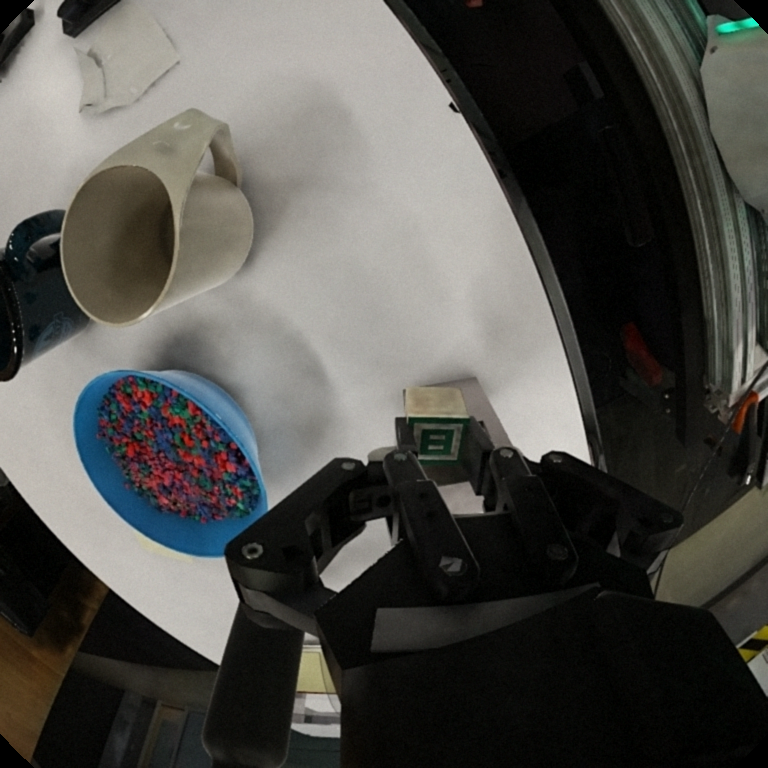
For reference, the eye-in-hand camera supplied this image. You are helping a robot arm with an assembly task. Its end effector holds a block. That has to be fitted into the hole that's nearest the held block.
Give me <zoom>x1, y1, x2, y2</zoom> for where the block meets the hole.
<zoom>320, 350, 570, 600</zoom>
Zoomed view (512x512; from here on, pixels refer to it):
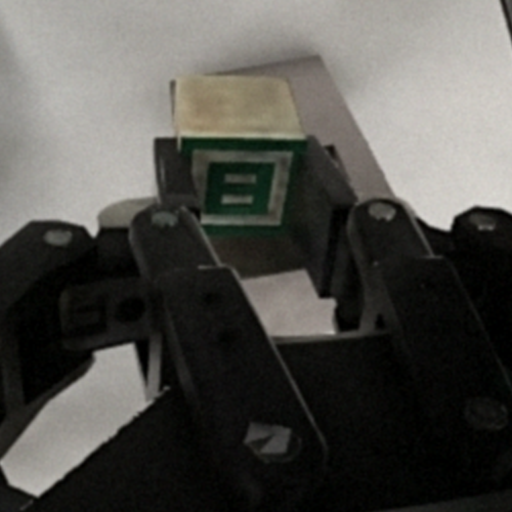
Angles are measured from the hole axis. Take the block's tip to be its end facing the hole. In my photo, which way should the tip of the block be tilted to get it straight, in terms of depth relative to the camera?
Toward the camera
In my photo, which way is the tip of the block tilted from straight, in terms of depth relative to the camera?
Away from the camera
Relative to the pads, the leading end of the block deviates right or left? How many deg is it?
0 deg
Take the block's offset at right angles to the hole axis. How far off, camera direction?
12.7 mm too close to the camera.
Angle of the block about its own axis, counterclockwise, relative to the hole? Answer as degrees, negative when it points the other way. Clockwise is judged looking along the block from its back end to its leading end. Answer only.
-1
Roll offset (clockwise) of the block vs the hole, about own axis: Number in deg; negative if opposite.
1
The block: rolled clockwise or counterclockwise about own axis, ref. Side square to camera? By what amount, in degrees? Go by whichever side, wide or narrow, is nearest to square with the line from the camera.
9 deg counterclockwise
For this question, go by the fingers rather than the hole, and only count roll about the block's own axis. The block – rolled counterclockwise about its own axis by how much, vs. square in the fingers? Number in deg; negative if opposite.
-3
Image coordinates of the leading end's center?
(228, 198)
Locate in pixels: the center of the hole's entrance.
(293, 181)
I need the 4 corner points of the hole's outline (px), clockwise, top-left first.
(234, 162), (334, 143), (360, 202), (247, 223)
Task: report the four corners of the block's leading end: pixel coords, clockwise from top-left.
(171, 164), (275, 166), (290, 236), (173, 235)
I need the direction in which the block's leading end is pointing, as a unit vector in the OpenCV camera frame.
[-0.02, 0.87, 0.50]
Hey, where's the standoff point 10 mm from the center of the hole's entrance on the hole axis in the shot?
(290, 150)
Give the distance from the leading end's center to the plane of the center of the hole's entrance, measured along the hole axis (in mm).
6.2
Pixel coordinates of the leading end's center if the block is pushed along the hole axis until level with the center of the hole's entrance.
(231, 218)
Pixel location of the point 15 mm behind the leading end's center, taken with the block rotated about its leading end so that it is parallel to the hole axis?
(220, 149)
